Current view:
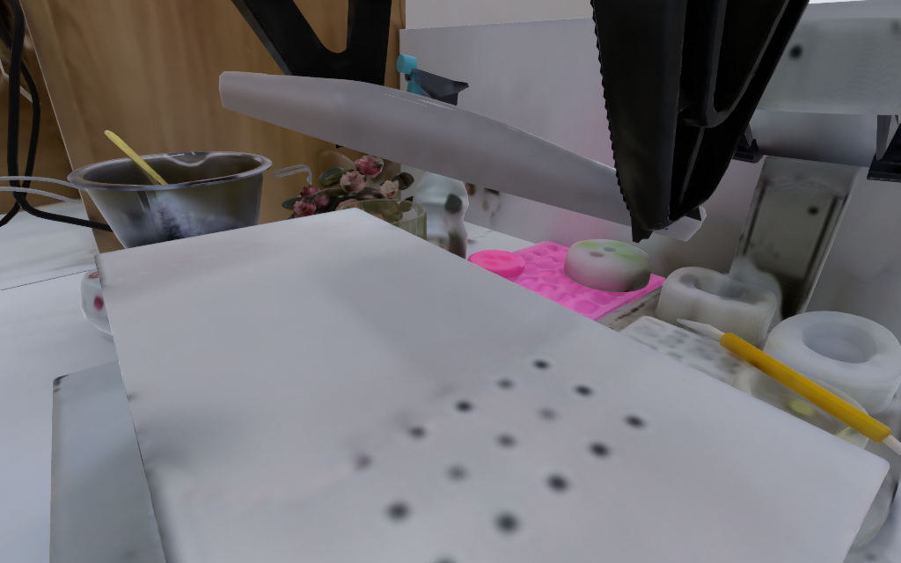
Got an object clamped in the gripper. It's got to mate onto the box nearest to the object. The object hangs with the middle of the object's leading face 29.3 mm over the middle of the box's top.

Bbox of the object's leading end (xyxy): [206, 102, 712, 248]

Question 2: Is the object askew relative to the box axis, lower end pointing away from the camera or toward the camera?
Toward
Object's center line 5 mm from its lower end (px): (457, 148)
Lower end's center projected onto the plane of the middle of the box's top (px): (448, 302)

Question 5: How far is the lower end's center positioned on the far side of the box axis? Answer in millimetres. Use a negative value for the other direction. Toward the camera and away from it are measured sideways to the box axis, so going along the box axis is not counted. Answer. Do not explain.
7.3
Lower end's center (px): (451, 173)
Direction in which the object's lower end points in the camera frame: [-0.27, 0.93, 0.24]
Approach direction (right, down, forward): [-0.02, 0.90, 0.43]
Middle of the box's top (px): (358, 322)

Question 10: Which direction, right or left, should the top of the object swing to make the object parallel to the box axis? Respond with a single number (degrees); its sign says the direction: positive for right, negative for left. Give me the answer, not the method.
-16

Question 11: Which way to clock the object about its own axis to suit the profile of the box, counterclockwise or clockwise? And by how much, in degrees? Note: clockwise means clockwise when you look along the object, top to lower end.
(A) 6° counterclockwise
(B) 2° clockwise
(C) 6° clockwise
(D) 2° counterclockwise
D

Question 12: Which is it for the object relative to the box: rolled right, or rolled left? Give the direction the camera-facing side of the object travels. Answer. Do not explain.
Left

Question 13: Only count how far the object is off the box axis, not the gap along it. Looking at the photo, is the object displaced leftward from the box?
No

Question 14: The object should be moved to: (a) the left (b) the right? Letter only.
a
